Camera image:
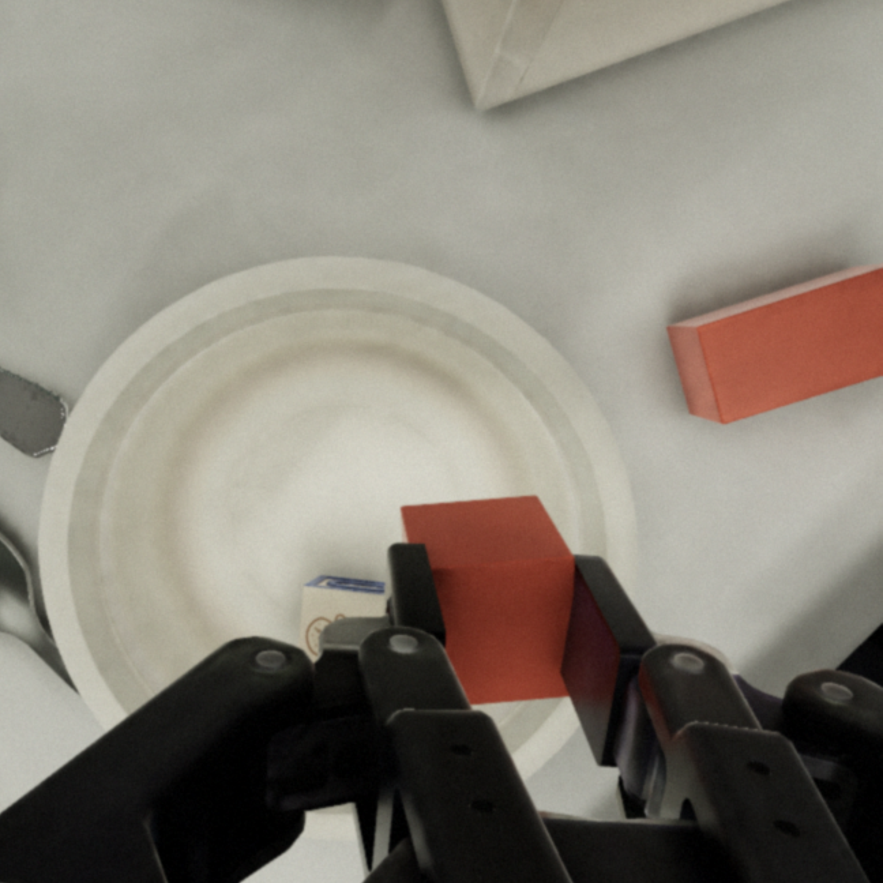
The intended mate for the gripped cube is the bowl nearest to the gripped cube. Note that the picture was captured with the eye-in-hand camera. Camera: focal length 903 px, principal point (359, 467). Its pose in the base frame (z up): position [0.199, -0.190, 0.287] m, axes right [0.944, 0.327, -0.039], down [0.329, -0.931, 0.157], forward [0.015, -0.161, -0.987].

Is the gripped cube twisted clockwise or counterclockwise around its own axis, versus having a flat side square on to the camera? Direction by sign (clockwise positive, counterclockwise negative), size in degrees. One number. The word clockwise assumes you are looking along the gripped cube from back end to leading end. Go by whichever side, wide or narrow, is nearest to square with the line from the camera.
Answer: 16

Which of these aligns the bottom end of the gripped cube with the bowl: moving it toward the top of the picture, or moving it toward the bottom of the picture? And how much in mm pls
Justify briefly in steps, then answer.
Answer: Leading end at (470, 563), bowl at (334, 563)
Gap along the axis ≈ 38.1 mm
Pushed straight in, it lands at (458, 524)
Its miss has a component of 40.6 px toward the top of the picture
Scale that way ≈ 3.79 px/mm
Offset = 40.6 / 3.79 = 10.7 mm
So: down, 10.7 mm

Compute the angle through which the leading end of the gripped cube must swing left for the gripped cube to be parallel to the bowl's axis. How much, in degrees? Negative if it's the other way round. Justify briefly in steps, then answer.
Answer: Leading end at (470, 563)
20 mm back along its center line: (487, 610)
If it were straight, that would be at (479, 590)
The difference has a component of 8.9 px right
At about 5.22 px/mm, that's 8.9 / 5.22 = 1.7 mm
Its back end leans asin(1.7 / 20) = 5° that way, so its leading end points left
So: -5

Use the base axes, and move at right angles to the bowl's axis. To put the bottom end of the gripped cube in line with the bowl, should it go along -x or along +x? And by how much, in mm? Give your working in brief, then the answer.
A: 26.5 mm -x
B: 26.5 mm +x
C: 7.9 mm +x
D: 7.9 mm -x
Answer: Move right ≈ -31.9 mm, along [0.94, 0.33, 0.00]
Move toward the bottom of the picture ≈ 10.7 mm, along [0.33, -0.94, 0.00]
x: -31.9 × 0.94 + 10.7 × 0.33 = -26.5 mm
So: A

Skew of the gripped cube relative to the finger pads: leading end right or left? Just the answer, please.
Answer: left

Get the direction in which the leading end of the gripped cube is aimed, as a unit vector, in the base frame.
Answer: [-0.15, 0.16, -0.98]

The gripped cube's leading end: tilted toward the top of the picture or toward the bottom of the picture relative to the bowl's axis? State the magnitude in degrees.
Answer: up, 12°

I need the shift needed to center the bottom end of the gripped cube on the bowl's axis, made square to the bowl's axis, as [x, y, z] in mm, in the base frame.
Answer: [-26.6, -20.6, 0.0]

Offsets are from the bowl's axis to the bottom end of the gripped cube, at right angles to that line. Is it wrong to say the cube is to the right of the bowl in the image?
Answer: No

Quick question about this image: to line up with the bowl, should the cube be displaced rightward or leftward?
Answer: It should be displaced leftward.

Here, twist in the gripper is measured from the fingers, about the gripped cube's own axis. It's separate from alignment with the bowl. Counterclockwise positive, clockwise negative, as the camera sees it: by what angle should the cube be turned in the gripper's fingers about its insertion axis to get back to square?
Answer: -8°

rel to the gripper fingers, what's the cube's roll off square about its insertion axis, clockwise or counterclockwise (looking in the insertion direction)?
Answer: counterclockwise
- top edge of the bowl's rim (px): (332, 289)
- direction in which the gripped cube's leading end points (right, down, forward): [-0.05, -0.35, 0.93]
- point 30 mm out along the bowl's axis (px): (325, 598)
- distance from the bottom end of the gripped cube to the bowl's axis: 33.6 mm
